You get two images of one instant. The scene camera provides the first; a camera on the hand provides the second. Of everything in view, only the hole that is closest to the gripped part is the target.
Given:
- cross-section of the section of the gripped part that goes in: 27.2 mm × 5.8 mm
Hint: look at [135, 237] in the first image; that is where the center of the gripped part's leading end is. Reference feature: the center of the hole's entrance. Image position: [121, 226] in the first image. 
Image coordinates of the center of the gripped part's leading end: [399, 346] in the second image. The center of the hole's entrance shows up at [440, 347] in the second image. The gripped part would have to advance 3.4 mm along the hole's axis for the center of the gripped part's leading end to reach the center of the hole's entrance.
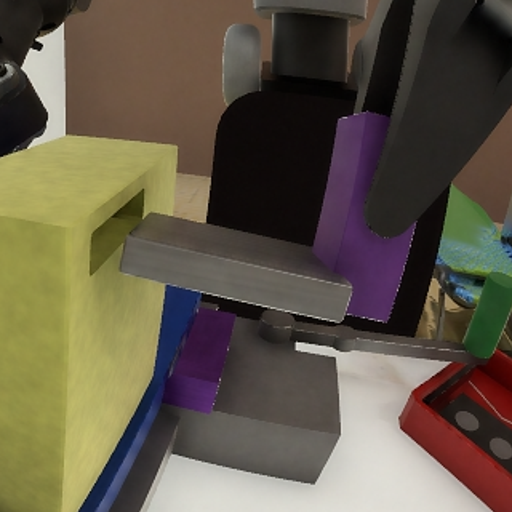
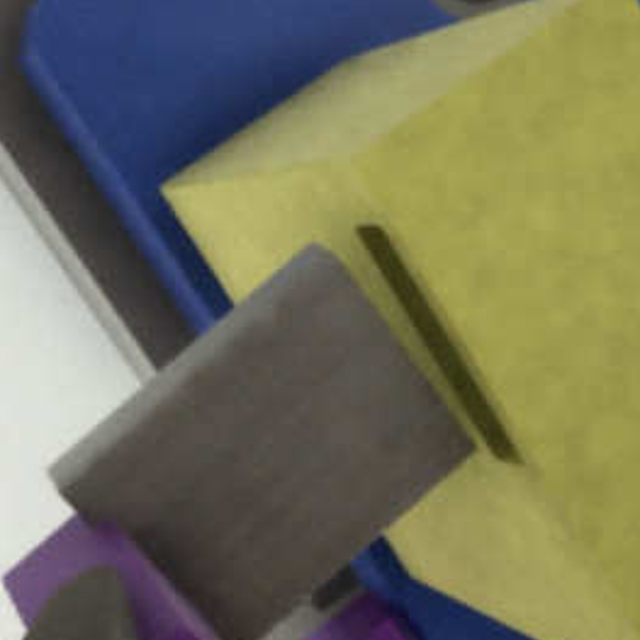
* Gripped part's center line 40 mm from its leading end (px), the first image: [357, 286]
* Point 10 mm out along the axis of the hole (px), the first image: [176, 235]
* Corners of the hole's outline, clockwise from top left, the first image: [90, 233], [145, 186], [142, 221], [89, 278]
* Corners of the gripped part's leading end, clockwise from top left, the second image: [312, 237], [334, 249], [481, 450], [456, 432]
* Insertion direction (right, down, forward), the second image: [0.79, -0.58, 0.19]
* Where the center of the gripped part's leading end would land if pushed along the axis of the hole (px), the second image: [426, 326]
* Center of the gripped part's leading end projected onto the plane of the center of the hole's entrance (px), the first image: [116, 233]
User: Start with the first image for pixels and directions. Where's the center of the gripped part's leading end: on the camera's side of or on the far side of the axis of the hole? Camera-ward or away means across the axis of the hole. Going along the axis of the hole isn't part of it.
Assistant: Camera's side
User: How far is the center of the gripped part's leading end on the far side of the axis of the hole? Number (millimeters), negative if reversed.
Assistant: -2.1
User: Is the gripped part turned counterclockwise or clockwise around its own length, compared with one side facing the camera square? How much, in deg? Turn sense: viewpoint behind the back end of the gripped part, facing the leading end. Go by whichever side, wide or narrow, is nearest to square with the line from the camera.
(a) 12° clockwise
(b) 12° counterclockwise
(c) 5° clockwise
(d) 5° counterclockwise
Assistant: b
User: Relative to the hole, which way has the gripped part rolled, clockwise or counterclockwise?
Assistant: Clockwise
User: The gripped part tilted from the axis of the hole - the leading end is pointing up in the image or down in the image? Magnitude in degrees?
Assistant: Up, 3°
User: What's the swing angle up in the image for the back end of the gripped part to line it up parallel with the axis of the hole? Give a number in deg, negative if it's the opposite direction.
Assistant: 3
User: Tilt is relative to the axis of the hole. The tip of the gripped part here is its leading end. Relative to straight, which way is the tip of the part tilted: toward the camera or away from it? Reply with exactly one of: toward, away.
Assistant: toward
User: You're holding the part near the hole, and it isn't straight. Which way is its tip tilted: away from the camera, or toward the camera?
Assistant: toward
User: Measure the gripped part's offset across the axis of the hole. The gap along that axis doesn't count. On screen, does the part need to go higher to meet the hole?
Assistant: Yes
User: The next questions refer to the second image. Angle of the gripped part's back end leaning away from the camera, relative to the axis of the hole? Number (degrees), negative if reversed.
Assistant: 7
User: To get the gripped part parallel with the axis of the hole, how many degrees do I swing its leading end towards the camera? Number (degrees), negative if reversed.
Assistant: -7
